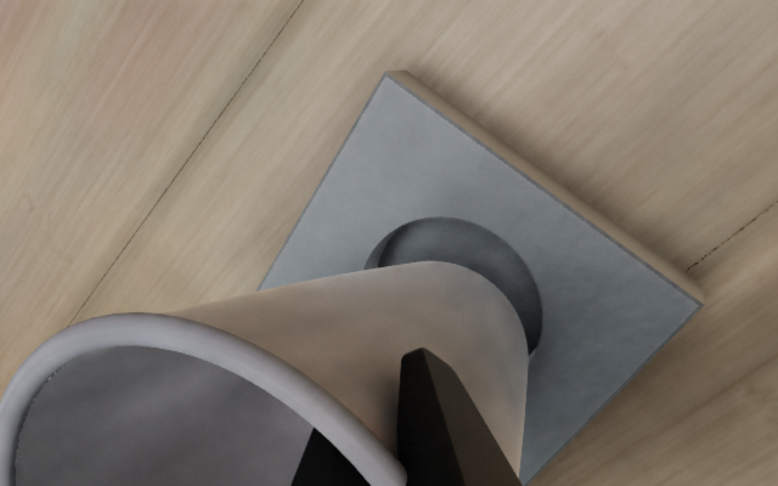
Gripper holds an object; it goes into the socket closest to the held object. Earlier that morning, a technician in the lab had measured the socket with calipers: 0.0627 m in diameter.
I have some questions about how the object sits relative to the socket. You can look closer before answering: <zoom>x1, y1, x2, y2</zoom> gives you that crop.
<zoom>200, 56, 630, 486</zoom>
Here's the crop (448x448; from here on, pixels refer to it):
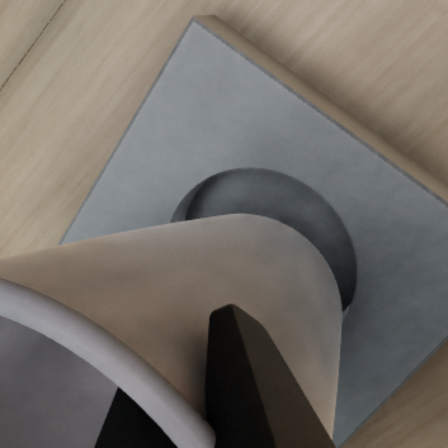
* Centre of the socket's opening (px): (256, 264)
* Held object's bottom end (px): (253, 299)
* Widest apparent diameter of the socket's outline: 201 px
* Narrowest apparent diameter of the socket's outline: 178 px
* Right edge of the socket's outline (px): (356, 278)
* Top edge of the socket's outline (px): (258, 167)
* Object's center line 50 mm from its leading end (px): (182, 375)
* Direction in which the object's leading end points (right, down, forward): [0.42, -0.25, 0.87]
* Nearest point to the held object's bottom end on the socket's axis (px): (249, 272)
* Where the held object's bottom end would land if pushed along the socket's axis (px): (259, 291)

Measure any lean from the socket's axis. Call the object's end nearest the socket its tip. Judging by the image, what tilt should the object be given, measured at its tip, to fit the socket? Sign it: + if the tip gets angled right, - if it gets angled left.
-3°

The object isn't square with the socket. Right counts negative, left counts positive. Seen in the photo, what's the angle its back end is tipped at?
3°

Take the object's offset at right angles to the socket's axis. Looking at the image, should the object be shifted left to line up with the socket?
Yes

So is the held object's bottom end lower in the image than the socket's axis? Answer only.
Yes
